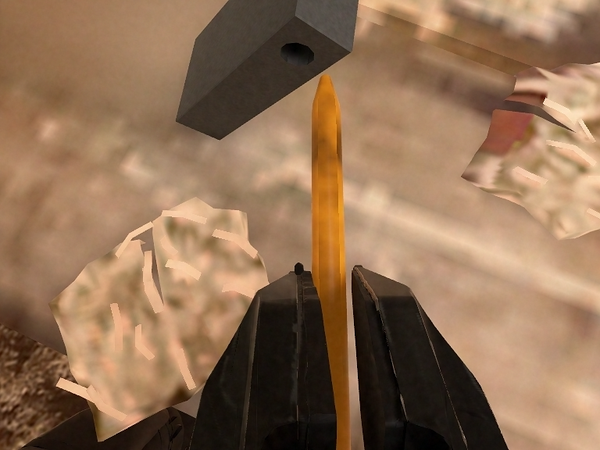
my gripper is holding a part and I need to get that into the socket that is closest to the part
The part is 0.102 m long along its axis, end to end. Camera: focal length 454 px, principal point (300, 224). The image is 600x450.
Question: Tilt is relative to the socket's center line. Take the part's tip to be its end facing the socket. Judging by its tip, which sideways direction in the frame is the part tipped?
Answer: Left
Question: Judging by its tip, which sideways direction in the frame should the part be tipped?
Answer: Right
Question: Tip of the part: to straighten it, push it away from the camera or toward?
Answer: Toward
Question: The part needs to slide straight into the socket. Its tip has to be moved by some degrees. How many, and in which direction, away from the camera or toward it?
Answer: 4 degrees, toward the camera.
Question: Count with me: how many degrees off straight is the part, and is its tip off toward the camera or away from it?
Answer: 4 degrees, away from the camera.
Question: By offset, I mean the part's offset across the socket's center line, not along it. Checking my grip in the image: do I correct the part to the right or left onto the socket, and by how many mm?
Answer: Left, 8.7 mm
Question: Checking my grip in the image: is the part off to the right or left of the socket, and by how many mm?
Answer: Right, 8.7 mm
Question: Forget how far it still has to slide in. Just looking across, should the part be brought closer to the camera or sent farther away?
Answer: farther away
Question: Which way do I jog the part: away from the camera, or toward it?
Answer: away
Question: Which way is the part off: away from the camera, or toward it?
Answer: toward
